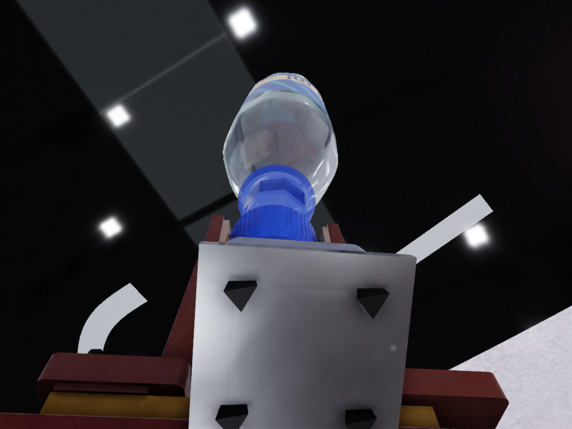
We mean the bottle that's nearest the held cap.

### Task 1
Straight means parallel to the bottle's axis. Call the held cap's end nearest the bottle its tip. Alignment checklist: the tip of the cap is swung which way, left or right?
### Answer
left
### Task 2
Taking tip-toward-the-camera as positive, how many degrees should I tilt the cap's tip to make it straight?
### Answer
-7 degrees
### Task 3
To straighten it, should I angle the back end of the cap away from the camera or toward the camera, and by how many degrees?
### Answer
Toward the camera, 7 degrees
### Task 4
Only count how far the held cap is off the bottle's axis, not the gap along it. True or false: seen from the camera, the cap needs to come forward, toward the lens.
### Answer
True
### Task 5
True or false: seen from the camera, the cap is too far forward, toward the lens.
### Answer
False
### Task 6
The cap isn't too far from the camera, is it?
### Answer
Yes, it is.
